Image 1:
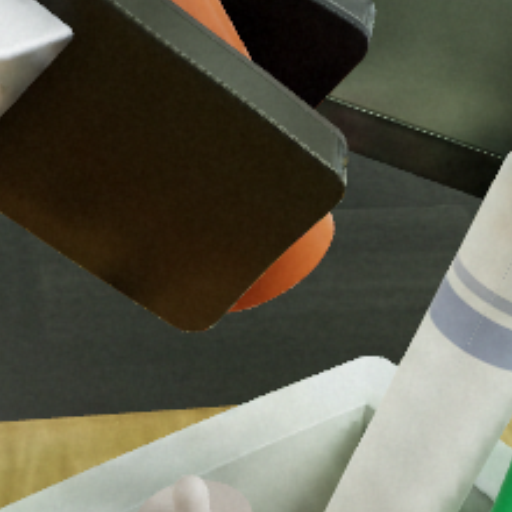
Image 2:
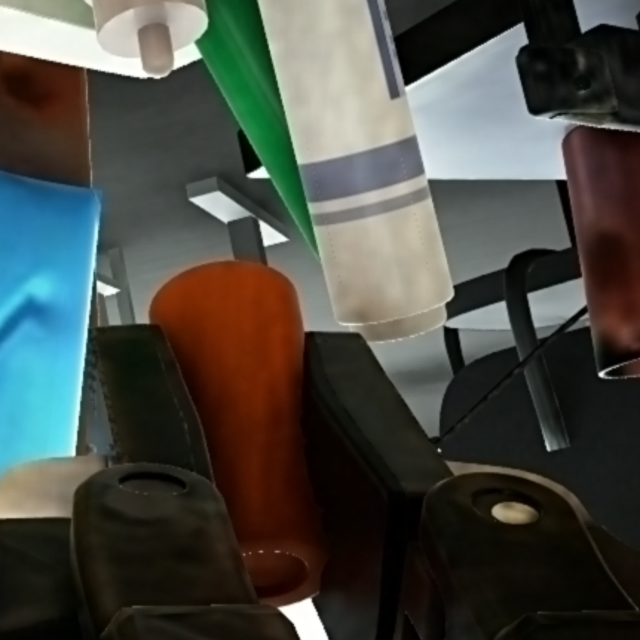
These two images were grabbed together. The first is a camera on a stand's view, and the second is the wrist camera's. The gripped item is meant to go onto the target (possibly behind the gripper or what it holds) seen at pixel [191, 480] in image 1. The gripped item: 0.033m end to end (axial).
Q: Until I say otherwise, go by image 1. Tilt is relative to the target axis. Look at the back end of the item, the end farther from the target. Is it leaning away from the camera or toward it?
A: Toward it
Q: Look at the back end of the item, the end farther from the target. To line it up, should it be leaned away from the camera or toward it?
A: Away
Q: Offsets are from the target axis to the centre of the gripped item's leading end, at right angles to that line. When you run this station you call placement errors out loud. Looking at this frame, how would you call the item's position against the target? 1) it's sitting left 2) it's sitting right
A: 2
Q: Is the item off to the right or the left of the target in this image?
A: The right
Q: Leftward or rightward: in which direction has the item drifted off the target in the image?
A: Rightward
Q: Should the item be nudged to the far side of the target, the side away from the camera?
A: No
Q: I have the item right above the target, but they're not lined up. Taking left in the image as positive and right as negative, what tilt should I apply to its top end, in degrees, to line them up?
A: -28°
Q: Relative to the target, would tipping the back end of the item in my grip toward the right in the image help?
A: Yes
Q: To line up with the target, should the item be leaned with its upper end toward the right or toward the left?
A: Its upper end should be leaned toward the right.
